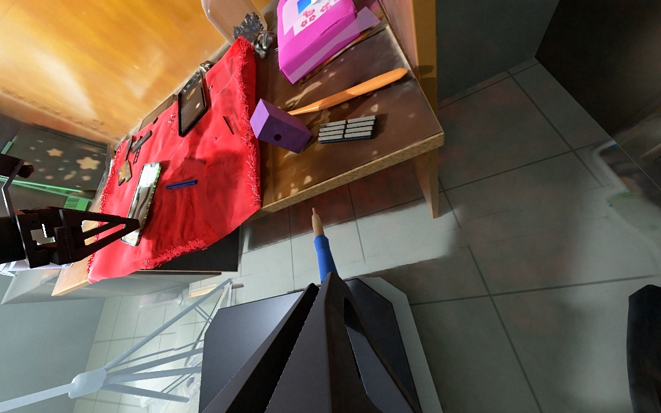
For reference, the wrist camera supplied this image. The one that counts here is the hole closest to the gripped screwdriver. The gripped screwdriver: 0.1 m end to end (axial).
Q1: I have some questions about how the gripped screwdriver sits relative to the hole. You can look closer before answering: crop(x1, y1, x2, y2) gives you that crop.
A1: crop(200, 90, 350, 240)
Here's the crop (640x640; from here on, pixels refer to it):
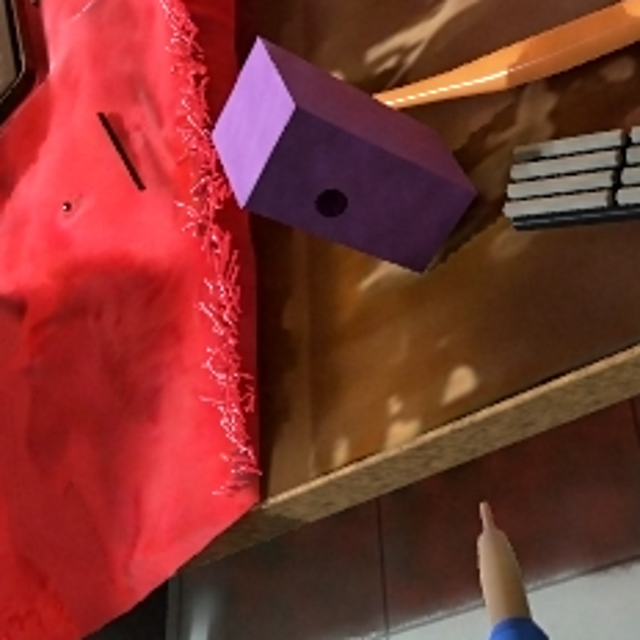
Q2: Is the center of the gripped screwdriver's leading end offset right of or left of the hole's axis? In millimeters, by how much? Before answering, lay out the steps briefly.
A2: Leading end at (484, 505), hole at (331, 203)
Gap along the axis ≈ 93.7 mm
Pushed straight in, it lands at (330, 202)
Its miss has a component of 0.9 px left
Scale that way ≈ 4.3 px/mm
Offset = 0.9 / 4.3 = 0.2 mm
Answer: left, 0.2 mm
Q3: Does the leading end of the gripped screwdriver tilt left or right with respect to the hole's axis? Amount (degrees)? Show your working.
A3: Leading end at (484, 505)
20 mm back along its center line: (505, 593)
If it were straight, that would be at (530, 596)
The difference has a component of 21.2 px left
At about 6.17 px/mm, that's 21.2 / 6.17 = 3.4 mm
Its back end leans asin(3.4 / 20) = 10° that way, so its leading end points right
Answer: right, 10°
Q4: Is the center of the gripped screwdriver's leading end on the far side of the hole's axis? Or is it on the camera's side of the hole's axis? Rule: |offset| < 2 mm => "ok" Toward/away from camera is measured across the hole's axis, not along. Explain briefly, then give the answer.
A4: Leading end at (484, 505), hole at (331, 203)
Gap along the axis ≈ 93.7 mm
Pushed straight in, it lands at (330, 202)
Its miss has a component of 1.8 px towards the camera
Scale that way ≈ 3.76 px/mm
Offset = 1.8 / 3.76 = 0.5 mm
Answer: ok
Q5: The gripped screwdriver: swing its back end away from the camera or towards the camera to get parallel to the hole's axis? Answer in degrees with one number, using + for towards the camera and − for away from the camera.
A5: -11
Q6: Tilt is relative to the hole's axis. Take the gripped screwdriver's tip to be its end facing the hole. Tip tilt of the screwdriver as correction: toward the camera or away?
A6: As correction, the tip should be tilted 11° toward the camera.
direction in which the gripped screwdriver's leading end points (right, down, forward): [-0.23, -0.71, 0.67]
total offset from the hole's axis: 0.5 mm
